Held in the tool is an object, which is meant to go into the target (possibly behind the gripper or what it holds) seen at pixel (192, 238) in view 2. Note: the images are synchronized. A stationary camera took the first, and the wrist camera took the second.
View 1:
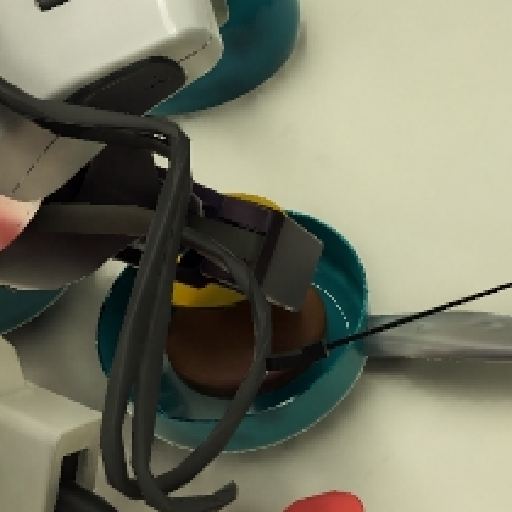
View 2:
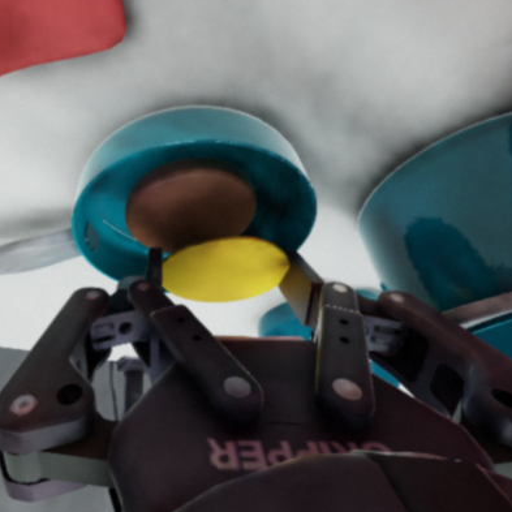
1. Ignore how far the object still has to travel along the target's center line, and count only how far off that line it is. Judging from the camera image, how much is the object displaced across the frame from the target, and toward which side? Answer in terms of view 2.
12.1 mm toward the right

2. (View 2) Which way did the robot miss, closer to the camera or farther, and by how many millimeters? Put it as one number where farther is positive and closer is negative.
+22.0 mm

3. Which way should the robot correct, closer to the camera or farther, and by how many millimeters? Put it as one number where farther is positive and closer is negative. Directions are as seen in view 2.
-22.0 mm

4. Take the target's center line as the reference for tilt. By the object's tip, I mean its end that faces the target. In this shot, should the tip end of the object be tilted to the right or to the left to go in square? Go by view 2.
It should be tilted to the left.

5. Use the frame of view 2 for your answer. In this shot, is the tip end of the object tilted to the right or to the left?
It's tilted to the right.

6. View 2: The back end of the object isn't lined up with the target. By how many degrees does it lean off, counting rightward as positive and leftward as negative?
-2°
